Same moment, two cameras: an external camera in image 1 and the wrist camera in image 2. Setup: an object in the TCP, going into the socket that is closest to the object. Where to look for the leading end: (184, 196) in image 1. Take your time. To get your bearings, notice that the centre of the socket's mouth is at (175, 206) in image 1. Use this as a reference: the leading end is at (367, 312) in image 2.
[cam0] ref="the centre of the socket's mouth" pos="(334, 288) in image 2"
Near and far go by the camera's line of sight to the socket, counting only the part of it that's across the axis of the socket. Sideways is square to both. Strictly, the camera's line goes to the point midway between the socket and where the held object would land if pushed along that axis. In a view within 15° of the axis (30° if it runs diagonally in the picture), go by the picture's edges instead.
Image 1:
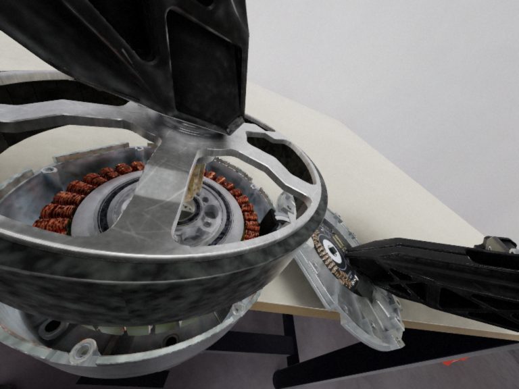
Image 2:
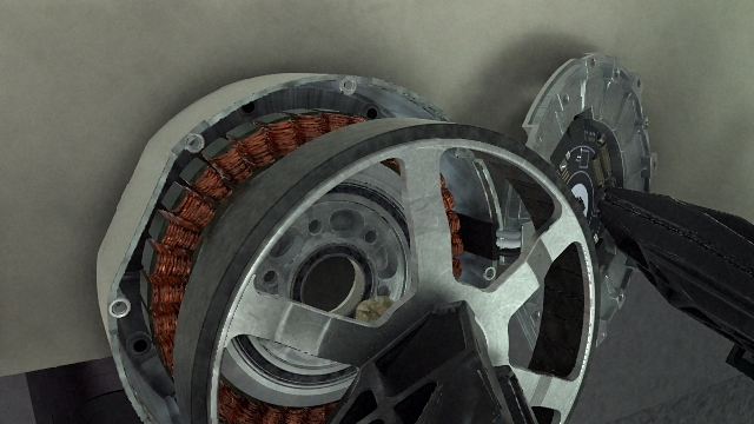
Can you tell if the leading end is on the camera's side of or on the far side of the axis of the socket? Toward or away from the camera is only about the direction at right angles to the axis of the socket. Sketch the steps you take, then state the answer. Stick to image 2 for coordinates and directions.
Image 2: leading end at (367, 312), socket at (334, 288)
Image 1: leading end at (184, 196), socket at (175, 206)
Let g be the gap along the axis, d the offset away from image 2's camera, and s the offset downward in image 2
s ≈ -0.1 mm
In image 2 it looks 9.0 mm out along the axis: 0.53 g + 0.85 d = 9.0
In image 1 it looks 3.8 mm out along the axis: 0.69 g - 0.59 d - 0.41 s = 3.8
Solving: g = 9.5 mm, d = 4.7 mm
Answer: far side
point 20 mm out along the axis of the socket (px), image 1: (179, 166)
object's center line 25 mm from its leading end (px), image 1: (192, 132)
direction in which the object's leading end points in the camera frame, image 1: [-0.33, 0.74, 0.58]
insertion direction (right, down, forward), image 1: [-0.35, 0.73, 0.58]
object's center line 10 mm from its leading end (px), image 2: (389, 328)
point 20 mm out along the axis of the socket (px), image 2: (376, 319)
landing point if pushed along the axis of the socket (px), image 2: (348, 298)
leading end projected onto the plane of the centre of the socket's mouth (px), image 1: (182, 213)
